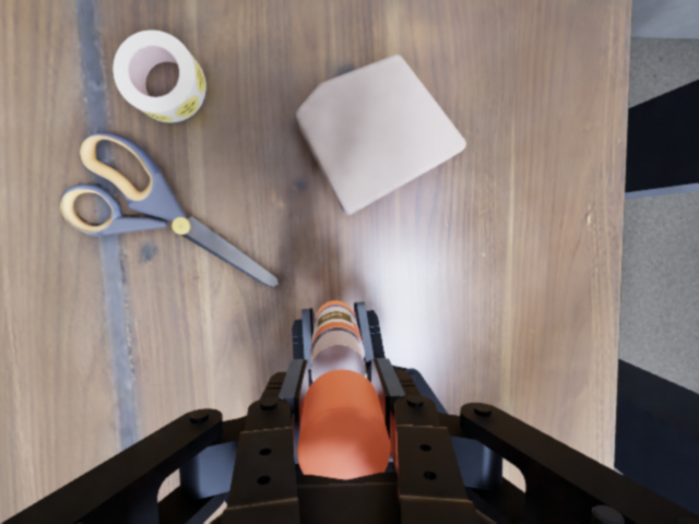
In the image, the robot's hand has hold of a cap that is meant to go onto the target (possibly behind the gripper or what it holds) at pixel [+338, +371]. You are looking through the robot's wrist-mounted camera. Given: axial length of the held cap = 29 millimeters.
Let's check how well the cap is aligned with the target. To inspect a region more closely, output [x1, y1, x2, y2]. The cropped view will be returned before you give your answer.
[240, 300, 420, 480]
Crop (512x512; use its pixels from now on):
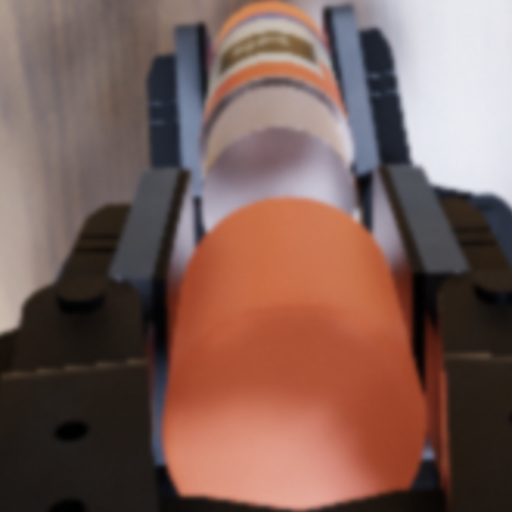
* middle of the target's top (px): [278, 203]
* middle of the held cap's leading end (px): [287, 300]
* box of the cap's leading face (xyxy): [180, 196, 393, 402]
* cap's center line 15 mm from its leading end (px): [291, 362]
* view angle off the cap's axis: 26 deg
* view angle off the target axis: 21 deg
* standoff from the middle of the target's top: 28.5 mm
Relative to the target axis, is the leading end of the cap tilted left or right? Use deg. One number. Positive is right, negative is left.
0
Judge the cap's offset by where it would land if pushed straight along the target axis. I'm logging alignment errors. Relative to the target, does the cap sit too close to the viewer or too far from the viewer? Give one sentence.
It sits too far from the viewer.
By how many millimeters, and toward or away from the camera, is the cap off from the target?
1.7 mm away from the camera.
